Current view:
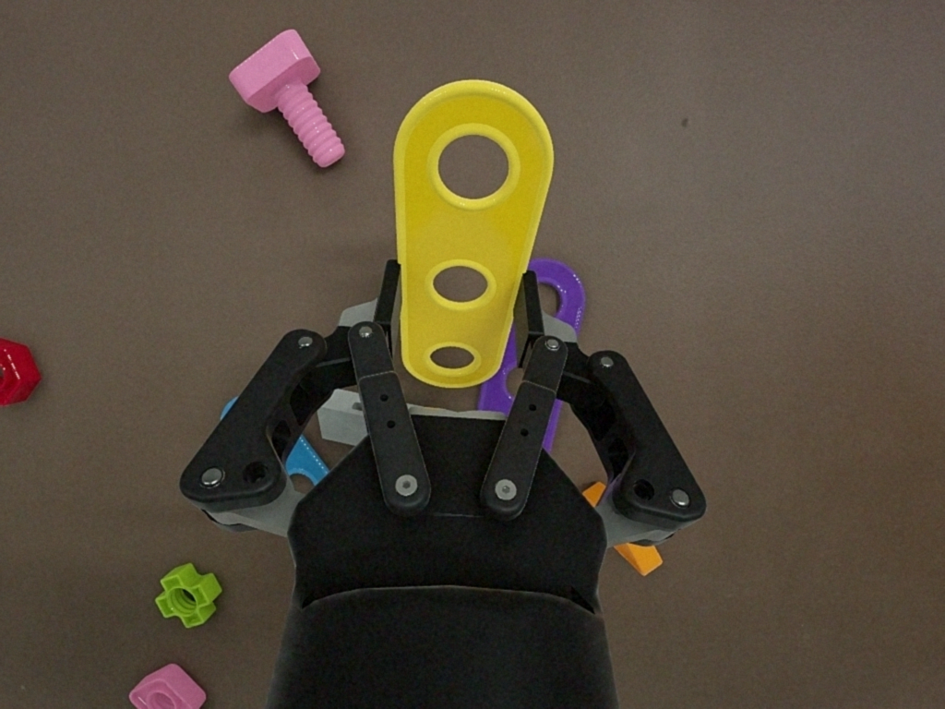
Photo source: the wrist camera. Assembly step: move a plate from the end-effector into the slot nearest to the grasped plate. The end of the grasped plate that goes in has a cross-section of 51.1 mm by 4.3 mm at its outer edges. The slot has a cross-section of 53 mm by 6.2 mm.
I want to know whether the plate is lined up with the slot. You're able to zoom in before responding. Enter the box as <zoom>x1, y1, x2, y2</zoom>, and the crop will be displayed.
<zoom>150, 70, 680, 600</zoom>
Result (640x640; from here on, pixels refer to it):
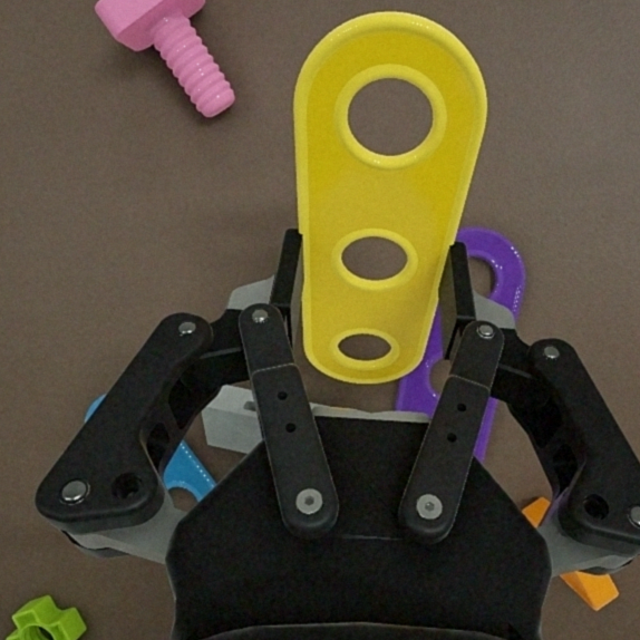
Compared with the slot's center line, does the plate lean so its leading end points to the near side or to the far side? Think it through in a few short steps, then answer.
Leading end at (360, 380)
50 mm back along its center line: (368, 311)
If it were straight, that would be at (368, 292)
The difference has a component of 16.5 px to the near side
At about 1.42 px/mm, that's 16.5 / 1.42 = 11.6 mm
Its rear end leans asin(11.6 / 50) = 13° that way, so its leading end points to the far side
=> Far side
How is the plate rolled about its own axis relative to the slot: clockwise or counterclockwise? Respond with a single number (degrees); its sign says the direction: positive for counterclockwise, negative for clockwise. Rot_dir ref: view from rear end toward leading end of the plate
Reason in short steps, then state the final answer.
Across its leading end, its midline runs from (342, 379) to (378, 381)
Matched to the slot, that would run from (343, 376) to (378, 384)
So it's rolled about 12° counterclockwise
=> +12
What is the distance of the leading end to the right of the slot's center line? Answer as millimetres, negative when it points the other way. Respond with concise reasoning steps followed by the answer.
Leading end at (360, 380), slot at (294, 415)
Gap along the axis ≈ 28.1 mm
Pushed straight in, it lands at (357, 420)
Its miss has a component of 63.1 px right
Scale that way ≈ 1.99 px/mm
Offset = 63.1 / 1.99 = 31.7 mm
=> +31.7
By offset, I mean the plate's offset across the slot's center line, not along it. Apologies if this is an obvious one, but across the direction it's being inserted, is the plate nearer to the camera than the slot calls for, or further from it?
nearer
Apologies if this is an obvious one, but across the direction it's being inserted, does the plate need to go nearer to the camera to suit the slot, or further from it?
further
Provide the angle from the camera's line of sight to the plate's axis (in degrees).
33°
